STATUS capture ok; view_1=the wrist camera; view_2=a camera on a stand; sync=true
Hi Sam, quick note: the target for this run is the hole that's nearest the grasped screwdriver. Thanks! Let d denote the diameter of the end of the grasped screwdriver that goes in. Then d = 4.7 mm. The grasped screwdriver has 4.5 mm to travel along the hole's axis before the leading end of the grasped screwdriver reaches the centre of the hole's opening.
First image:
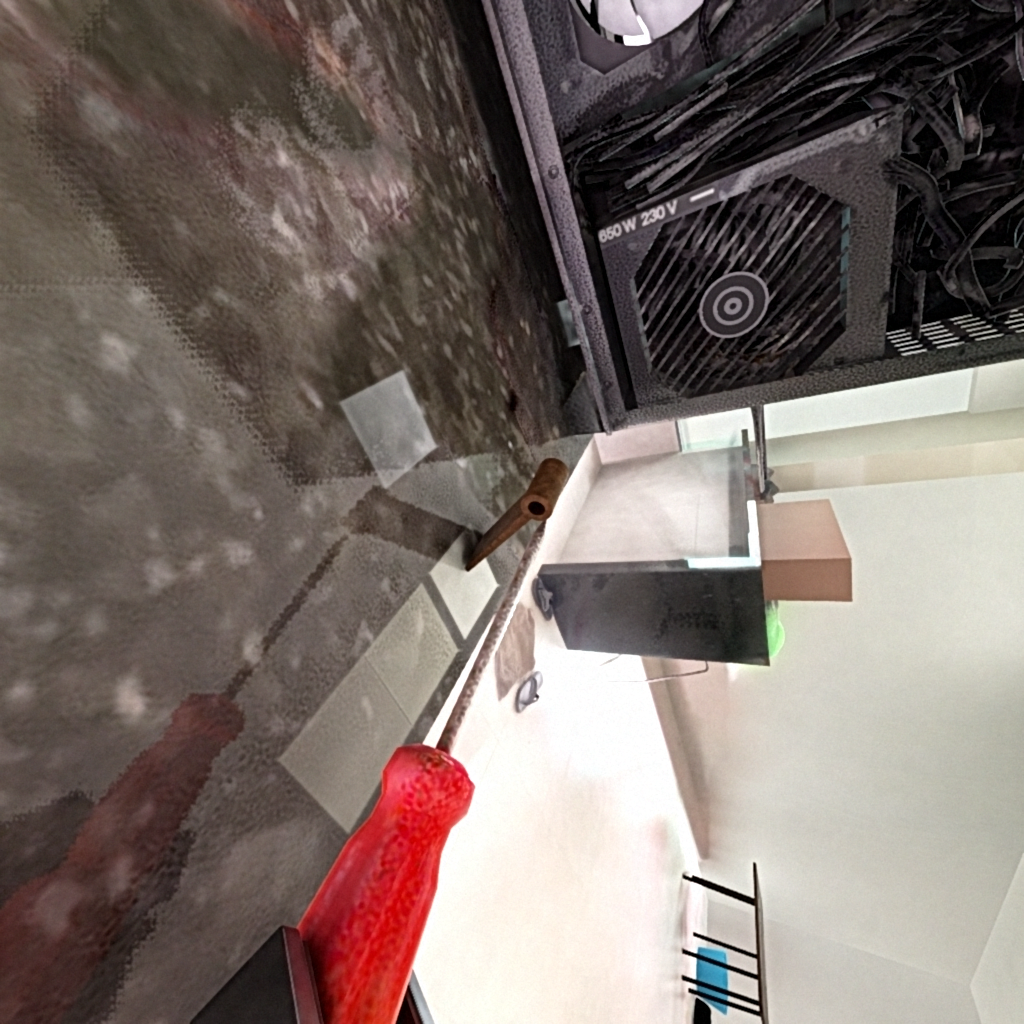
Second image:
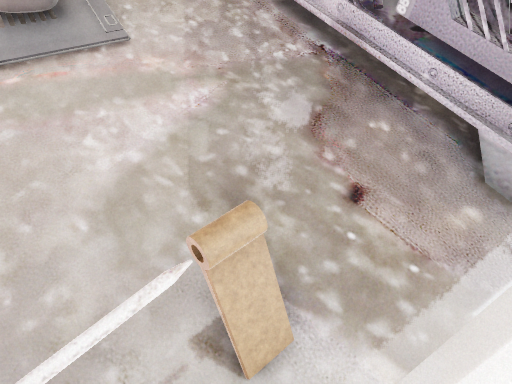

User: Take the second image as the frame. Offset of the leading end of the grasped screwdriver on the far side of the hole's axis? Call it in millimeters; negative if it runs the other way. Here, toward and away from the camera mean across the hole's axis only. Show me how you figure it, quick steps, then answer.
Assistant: The second image: leading end at x=191, y=260, hole at x=197, y=253
The first image: leading end at x=545, y=520, hole at x=536, y=508
Let g be the gap along the axis, d the offset away from the second image's camera, and s the offset downward in the second image
s ≈ 0.9 mm
In the second image it looks 2.7 mm out along the axis: 0.96 g + 0.29 d = 2.7
In the first image it looks 5.2 mm across the axis (right is positive): -0.96 d + 0.26 s = 5.2
Solving: g = 4.4 mm, d = -5.2 mm
Answer: -5.2
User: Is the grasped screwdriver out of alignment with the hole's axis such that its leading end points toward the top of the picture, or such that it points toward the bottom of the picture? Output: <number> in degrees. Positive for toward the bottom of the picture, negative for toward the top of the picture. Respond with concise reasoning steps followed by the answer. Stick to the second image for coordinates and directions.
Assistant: Leading end at x=191, y=260
30 mm back along its center line: x=111, y=321
If it were straight, that would be at x=107, y=314
The difference has a component of 7.4 px toward the bottom of the picture
At about 3.4 px/mm, that's 7.4 / 3.4 = 2.2 mm
Its tail end leans asin(2.2 / 30) = 4° that way, so its leading end points toward the top of the picture
Answer: -4
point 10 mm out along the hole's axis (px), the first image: x=528, y=524
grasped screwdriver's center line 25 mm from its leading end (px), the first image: x=524, y=568
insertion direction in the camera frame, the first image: [0.33, -0.64, 0.69]
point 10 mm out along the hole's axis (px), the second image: x=172, y=269
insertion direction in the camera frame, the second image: [0.75, -0.46, 0.48]
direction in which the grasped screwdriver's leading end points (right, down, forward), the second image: [0.72, -0.52, 0.45]
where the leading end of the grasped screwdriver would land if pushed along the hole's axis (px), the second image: x=202, y=253
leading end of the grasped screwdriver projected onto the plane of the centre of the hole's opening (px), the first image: x=548, y=513
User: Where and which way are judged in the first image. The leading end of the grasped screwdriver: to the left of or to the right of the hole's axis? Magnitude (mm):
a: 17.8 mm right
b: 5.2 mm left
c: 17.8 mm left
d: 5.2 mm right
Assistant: d
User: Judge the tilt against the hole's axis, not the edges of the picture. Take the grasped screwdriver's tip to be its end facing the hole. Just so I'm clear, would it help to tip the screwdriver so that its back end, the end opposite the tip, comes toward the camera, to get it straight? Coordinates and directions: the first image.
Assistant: Yes
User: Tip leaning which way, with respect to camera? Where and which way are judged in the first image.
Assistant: Toward the camera.
